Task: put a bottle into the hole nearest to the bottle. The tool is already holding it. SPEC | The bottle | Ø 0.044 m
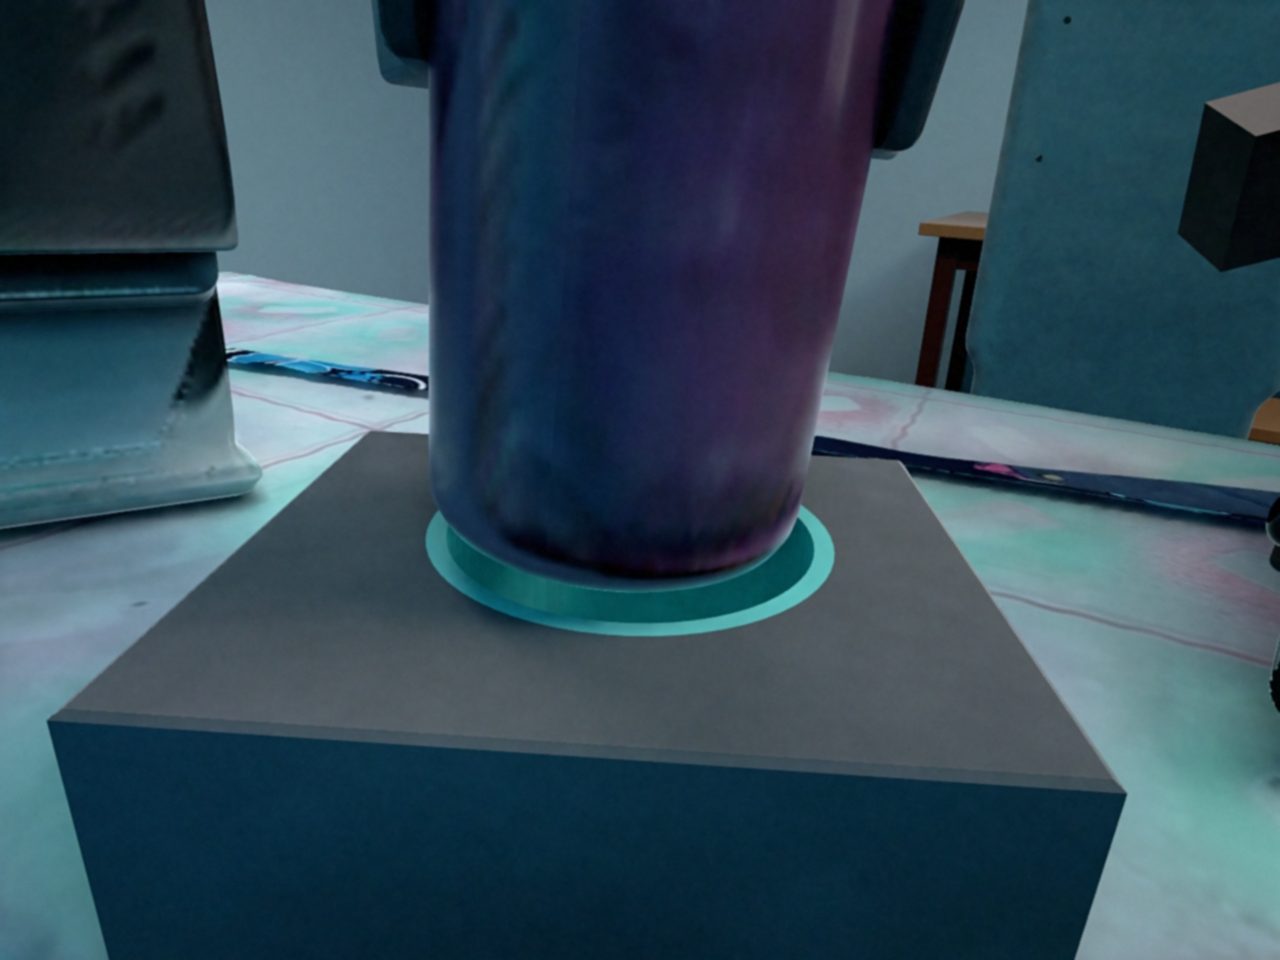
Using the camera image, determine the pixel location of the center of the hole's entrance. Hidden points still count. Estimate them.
(631, 528)
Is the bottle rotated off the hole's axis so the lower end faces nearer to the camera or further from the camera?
further
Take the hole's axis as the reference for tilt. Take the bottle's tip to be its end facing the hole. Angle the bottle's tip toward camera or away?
toward
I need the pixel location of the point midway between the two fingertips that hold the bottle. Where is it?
(665, 21)
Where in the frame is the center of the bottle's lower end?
(613, 509)
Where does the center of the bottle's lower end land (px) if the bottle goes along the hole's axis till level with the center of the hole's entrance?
(612, 534)
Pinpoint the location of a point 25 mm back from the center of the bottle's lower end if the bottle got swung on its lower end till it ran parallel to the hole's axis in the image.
(619, 305)
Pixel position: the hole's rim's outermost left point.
(449, 521)
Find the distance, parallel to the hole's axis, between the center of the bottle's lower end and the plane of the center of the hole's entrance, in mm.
3.4 mm
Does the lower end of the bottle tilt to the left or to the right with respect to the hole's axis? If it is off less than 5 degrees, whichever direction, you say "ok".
ok
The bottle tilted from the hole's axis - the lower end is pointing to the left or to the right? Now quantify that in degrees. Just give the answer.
4 degrees left
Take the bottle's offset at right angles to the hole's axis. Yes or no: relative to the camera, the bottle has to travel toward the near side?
No
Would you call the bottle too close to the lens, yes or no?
Yes
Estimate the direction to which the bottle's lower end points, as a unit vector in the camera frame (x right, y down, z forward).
[-0.10, 0.90, 0.42]
